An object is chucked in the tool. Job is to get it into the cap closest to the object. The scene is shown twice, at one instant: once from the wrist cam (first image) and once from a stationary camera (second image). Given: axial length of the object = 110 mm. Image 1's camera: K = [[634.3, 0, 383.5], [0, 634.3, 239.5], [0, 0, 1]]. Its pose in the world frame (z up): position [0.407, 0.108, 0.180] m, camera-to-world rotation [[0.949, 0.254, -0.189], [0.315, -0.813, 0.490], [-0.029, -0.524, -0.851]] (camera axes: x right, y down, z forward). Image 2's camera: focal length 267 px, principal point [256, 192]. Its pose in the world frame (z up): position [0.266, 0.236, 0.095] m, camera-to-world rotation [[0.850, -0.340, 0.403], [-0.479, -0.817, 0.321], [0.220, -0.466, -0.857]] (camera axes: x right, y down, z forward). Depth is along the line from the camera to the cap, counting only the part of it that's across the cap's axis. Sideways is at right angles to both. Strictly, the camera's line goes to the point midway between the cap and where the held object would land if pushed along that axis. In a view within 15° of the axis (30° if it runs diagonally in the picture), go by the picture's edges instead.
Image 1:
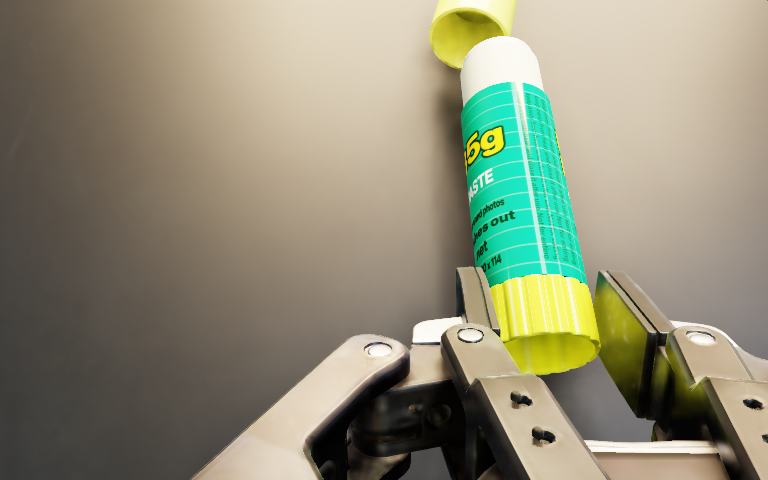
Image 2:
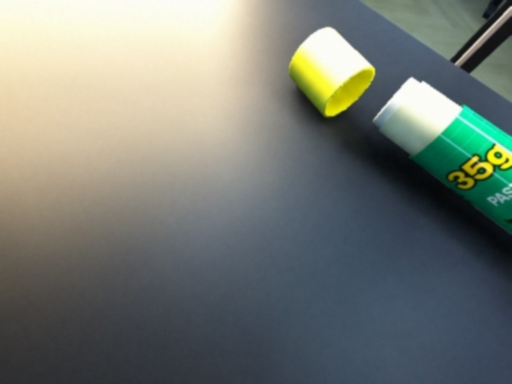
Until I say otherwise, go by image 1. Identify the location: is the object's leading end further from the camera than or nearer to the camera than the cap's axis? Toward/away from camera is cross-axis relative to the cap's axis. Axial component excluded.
nearer
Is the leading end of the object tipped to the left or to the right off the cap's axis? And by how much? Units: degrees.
14° left
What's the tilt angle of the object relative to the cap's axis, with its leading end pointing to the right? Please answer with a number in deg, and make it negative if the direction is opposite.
-14
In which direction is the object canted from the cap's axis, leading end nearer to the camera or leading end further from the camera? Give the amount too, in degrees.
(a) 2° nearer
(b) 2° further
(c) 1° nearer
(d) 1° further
b
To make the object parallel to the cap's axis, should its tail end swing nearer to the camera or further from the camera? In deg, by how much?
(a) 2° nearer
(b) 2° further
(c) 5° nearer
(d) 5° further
b
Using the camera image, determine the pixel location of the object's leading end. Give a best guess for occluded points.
[497, 63]
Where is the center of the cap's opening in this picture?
[468, 41]
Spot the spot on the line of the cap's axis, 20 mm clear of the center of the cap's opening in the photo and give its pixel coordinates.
[458, 78]
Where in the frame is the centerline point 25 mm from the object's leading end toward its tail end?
[505, 115]
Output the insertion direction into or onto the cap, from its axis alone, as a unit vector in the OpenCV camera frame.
[0.24, -0.83, 0.50]
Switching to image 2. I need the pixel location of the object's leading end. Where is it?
[390, 100]
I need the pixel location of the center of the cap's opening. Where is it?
[348, 94]
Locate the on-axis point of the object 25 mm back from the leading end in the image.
[435, 133]
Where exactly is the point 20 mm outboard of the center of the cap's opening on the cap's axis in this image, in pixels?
[376, 123]
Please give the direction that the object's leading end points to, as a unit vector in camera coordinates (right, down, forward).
[-0.73, -0.66, 0.18]
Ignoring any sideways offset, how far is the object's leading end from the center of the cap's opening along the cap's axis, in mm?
14 mm
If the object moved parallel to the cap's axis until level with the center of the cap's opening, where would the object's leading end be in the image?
[370, 80]
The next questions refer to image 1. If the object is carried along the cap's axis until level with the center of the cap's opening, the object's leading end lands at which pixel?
[503, 36]
